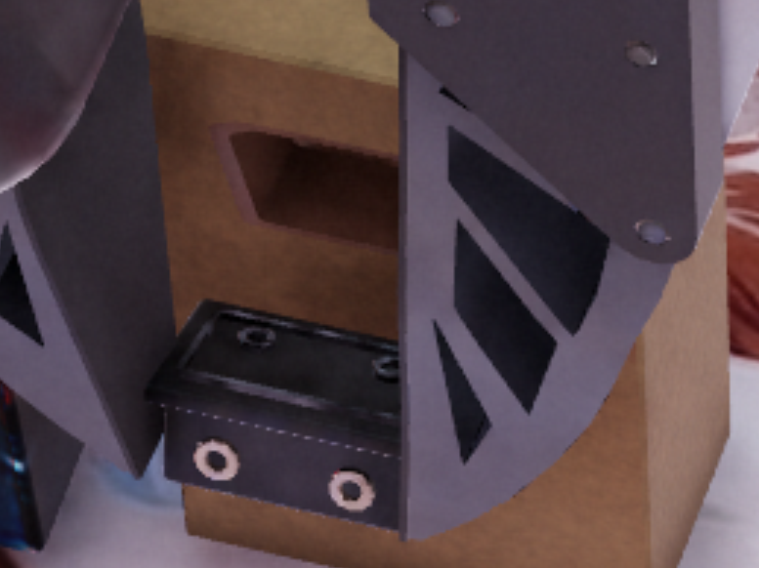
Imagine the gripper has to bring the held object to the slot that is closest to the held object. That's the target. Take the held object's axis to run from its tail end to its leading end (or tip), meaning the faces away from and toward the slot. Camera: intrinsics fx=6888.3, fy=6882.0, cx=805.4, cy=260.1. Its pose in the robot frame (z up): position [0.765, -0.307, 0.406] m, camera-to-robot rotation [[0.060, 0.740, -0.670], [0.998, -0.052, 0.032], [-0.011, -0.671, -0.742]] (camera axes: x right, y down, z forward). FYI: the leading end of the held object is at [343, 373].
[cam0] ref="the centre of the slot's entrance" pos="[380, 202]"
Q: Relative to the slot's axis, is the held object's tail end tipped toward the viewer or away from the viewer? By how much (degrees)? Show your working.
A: If it were straight, the held object would be seen about 53° from end-on
It's seen about 37° from end-on
Its tail end leans 53 - 37 = 16° toward the viewer, so its leading end points away from the viewer
Final answer: toward, 16°

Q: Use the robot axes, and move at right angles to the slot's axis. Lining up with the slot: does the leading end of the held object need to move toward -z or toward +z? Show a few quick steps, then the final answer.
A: Move to the right ≈ -3.1 mm, along [0.32, 0.89, -0.33]
Move away from the viewer ≈ -10.9 mm, along [-0.11, -0.31, -0.94]
z: -3.1 × -0.33 + -10.9 × -0.94 = 11.3 mm
Final answer: +z

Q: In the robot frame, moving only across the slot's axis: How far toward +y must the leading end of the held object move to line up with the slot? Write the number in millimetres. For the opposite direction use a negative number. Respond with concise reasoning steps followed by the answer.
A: Move to the right ≈ -3.1 mm, along [0.32, 0.89, -0.33]
Move away from the viewer ≈ -10.9 mm, along [-0.11, -0.31, -0.94]
y: -3.1 × 0.89 + -10.9 × -0.31 = 0.6 mm
Final answer: 0.6

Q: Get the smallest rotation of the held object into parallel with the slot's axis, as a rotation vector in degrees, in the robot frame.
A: [5, 15, 0]

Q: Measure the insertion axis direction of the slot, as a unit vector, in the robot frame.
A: [-0.94, 0.34, 0.00]

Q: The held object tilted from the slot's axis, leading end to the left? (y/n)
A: no

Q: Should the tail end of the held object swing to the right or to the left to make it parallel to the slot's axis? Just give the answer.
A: right

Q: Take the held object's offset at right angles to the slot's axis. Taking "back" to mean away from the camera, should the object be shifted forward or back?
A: forward

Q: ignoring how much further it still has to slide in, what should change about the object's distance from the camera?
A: make it closer

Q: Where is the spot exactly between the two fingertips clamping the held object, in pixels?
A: [319, 411]

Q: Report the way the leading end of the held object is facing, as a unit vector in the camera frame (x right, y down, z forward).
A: [0.27, -0.50, 0.82]

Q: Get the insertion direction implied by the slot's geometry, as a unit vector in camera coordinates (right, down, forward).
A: [0.28, -0.71, 0.64]

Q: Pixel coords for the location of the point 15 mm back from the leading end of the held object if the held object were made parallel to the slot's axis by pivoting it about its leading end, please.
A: [285, 502]

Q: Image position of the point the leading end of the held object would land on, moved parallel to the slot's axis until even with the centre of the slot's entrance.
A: [381, 289]
